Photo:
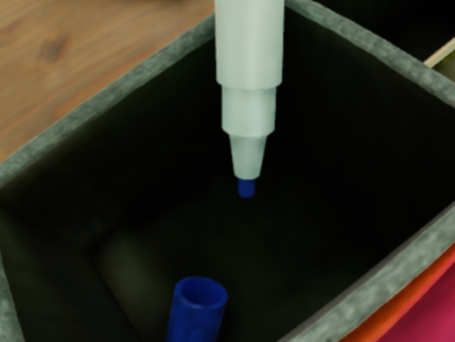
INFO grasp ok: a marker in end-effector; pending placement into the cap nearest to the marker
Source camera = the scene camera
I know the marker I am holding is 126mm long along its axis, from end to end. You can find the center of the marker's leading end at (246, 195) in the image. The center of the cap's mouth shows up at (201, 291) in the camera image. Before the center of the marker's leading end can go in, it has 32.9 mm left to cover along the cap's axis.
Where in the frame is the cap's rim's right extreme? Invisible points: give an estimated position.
(222, 296)

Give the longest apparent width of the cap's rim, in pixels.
43

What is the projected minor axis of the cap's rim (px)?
26

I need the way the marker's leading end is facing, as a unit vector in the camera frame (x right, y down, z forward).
[0.05, 0.89, 0.46]

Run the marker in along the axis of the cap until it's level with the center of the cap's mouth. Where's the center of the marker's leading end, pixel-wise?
(220, 301)

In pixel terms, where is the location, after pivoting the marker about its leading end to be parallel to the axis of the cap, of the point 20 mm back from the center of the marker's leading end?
(263, 117)

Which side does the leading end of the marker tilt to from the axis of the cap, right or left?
right

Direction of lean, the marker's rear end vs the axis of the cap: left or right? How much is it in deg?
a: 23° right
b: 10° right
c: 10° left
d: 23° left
c

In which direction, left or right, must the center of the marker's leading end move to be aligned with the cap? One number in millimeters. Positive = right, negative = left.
-5.6

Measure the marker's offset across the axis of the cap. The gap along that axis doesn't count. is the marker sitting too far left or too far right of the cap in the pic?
too far right

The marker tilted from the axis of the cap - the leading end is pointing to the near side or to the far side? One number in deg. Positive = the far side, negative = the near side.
6

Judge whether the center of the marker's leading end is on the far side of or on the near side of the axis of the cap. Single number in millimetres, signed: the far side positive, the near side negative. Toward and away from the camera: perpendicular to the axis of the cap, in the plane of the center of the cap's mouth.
-2.2

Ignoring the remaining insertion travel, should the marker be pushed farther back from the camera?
Yes.

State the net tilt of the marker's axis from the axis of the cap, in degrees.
11
